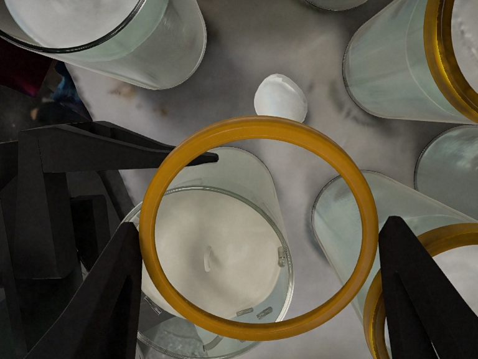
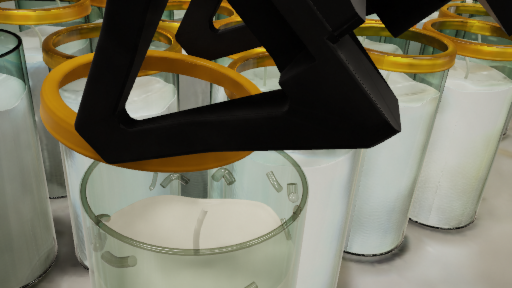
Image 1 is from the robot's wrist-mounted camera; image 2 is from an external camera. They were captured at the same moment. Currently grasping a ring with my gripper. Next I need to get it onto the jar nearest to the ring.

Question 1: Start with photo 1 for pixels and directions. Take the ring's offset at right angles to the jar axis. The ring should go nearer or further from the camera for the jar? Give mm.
Further, 25.2 mm.
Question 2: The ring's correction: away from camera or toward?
Away from the camera.
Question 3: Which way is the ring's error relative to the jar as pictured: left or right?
Right
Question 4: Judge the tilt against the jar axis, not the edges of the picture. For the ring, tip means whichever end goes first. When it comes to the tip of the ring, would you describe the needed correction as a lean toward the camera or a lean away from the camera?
Away
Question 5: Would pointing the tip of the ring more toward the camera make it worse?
Yes
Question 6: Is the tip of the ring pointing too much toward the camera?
Yes
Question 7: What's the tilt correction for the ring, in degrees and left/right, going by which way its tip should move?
2° right
